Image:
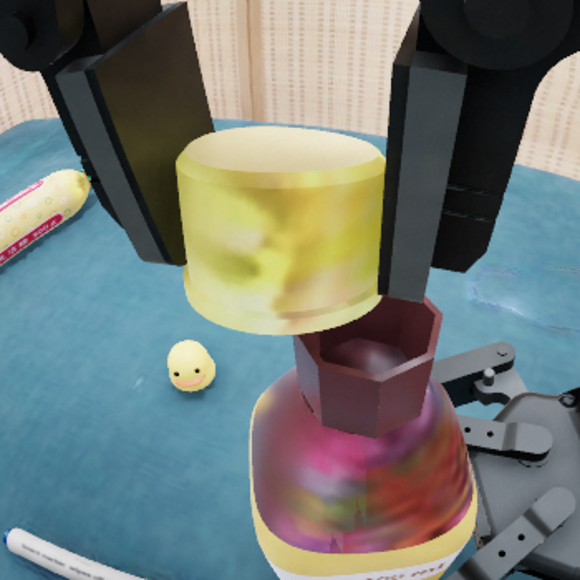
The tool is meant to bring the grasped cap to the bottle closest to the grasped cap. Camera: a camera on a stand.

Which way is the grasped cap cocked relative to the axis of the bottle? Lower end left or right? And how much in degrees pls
3 deg left
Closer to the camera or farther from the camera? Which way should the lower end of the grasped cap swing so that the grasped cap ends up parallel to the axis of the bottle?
Farther
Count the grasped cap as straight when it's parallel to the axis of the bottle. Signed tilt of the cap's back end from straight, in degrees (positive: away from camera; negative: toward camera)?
+12°
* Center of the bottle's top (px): (369, 319)
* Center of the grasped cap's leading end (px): (284, 280)
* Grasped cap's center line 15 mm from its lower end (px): (284, 194)
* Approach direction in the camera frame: [-0.07, 0.66, 0.75]
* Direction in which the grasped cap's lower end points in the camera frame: [-0.10, 0.80, 0.59]
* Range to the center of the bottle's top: 8.4 cm
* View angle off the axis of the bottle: 44 deg
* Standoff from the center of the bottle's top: 9 mm
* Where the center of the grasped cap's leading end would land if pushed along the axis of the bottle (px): (288, 319)
